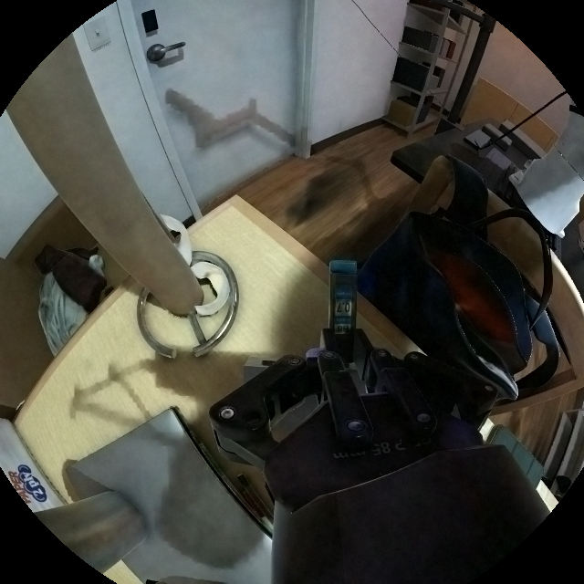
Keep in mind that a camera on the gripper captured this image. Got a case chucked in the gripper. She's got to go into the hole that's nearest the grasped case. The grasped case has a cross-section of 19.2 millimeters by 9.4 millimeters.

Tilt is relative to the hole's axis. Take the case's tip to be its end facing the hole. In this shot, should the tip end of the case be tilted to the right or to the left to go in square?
It should be tilted to the left.
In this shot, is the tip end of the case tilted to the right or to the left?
It's tilted to the right.
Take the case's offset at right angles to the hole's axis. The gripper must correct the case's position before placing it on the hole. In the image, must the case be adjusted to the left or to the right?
To the left
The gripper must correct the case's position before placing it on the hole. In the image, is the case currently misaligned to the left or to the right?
To the right
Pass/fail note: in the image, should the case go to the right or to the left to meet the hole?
To the left
